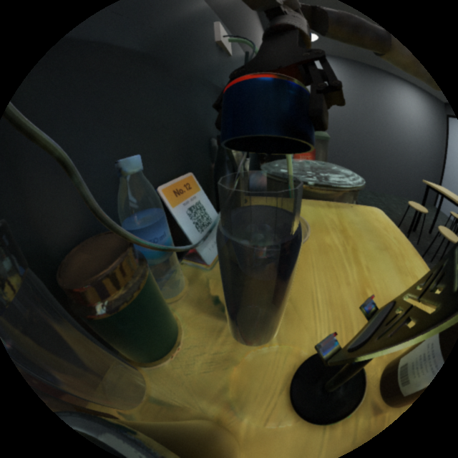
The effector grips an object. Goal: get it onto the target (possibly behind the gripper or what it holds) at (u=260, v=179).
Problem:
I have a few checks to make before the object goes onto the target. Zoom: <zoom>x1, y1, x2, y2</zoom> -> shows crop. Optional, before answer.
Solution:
<zoom>170, 70, 330, 230</zoom>
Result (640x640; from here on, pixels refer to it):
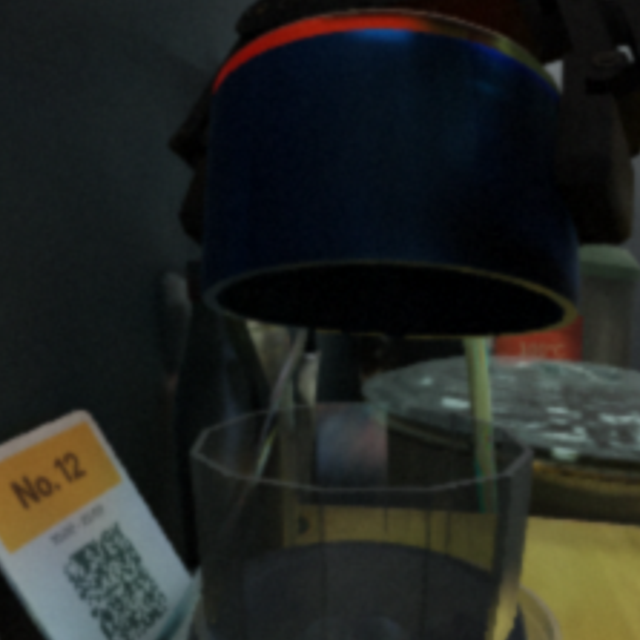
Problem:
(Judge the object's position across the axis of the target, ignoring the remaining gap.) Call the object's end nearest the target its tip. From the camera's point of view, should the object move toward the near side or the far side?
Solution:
Toward the near side.
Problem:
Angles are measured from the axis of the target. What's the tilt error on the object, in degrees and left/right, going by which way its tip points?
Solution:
2° left
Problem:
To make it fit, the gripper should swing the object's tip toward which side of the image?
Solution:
Right
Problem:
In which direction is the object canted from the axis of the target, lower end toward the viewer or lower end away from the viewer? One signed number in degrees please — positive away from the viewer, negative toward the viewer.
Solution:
-16
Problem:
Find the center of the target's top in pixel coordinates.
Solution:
x=361, y=437
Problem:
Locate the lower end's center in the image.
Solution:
x=390, y=307
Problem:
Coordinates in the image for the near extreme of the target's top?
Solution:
x=356, y=492
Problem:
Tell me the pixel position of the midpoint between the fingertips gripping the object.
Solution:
x=381, y=225
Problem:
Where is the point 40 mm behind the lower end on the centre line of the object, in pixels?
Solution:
x=387, y=100
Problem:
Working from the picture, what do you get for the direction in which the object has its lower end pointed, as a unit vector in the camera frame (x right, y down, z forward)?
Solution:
[-0.02, 0.96, 0.27]
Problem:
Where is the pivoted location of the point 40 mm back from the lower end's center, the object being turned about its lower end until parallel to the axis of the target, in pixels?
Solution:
x=380, y=79
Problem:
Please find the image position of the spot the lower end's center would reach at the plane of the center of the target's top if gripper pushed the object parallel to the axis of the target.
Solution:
x=390, y=426
